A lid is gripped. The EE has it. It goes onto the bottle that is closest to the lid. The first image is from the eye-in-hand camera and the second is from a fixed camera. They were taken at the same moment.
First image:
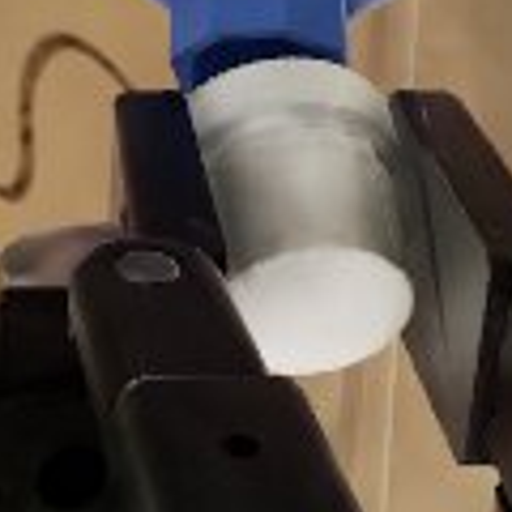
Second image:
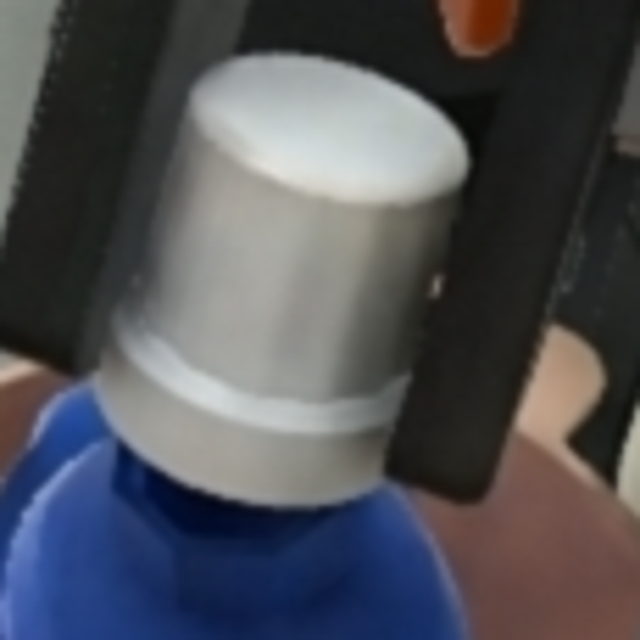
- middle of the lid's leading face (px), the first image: (274, 139)
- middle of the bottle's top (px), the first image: (259, 72)
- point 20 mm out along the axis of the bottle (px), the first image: (257, 247)
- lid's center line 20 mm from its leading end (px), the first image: (306, 290)
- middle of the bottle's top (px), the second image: (235, 452)
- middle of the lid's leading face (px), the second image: (255, 400)
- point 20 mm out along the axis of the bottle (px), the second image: (233, 282)
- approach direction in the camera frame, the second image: [-0.07, 0.62, 0.78]
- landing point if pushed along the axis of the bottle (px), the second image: (255, 460)
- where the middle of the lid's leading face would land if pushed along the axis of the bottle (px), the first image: (274, 74)
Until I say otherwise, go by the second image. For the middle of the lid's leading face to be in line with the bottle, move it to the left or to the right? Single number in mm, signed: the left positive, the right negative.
1.5
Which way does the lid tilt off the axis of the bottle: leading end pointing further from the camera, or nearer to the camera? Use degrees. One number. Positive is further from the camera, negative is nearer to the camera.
-16.1
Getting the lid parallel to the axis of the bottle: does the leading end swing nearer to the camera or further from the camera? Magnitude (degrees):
further, 16.1°
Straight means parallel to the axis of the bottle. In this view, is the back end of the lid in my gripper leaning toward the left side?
No
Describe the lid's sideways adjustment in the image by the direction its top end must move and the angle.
Left, 12.7°
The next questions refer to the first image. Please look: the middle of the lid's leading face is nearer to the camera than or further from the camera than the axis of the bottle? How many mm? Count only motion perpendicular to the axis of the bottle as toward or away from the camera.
further, 0.4 mm
